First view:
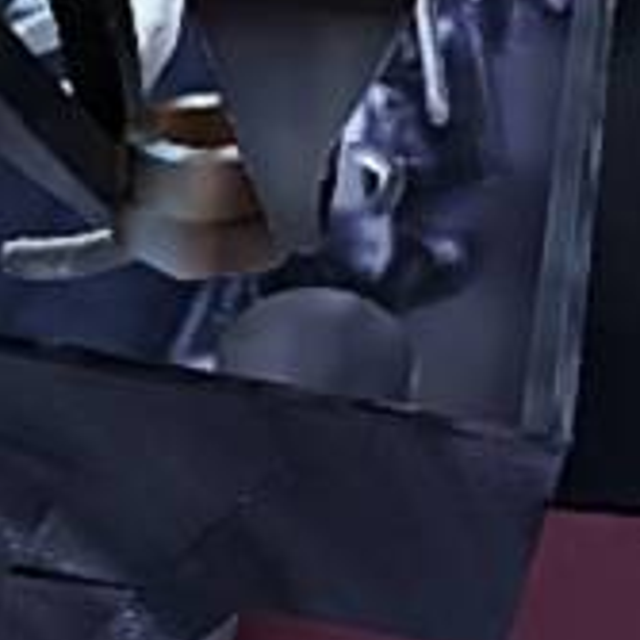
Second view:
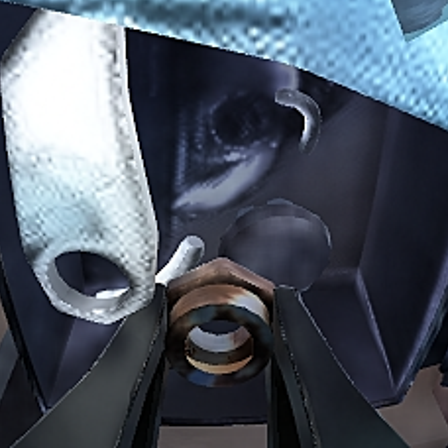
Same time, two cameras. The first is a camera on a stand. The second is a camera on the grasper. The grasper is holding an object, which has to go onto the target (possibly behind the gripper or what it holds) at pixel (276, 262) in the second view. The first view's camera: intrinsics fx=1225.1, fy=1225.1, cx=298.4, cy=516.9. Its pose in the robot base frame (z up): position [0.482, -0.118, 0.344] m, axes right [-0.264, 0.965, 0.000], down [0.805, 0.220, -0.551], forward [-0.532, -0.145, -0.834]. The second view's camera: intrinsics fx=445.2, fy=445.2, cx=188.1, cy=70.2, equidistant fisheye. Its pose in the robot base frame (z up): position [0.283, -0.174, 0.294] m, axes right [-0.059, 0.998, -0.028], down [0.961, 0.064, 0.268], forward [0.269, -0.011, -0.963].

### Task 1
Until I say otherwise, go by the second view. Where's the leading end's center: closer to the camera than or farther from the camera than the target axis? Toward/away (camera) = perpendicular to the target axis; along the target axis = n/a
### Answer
Closer
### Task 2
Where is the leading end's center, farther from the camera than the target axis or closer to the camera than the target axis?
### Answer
Closer
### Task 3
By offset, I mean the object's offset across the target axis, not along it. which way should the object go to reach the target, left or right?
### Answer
right
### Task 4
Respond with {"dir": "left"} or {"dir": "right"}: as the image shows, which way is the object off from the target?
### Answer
{"dir": "left"}
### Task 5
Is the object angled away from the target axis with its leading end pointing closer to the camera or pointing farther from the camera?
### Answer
Farther
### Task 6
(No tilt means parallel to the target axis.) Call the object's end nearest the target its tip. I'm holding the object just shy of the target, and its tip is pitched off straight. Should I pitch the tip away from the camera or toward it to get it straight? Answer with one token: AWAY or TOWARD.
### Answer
TOWARD
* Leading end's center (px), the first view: x=210, y=234
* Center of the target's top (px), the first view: x=315, y=355
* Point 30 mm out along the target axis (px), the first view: x=318, y=206
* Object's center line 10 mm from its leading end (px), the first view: x=207, y=169
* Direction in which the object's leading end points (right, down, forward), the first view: [-0.02, 0.75, 0.66]
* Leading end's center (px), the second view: x=219, y=308
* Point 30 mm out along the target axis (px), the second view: x=294, y=346
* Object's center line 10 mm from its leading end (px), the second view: x=219, y=332
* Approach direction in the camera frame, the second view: [0.03, -0.27, 0.96]
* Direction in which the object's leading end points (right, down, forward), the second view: [0.07, -0.01, 1.00]
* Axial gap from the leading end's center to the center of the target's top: 20 mm
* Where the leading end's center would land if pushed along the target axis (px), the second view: x=217, y=257
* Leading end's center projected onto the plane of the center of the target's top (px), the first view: x=217, y=327
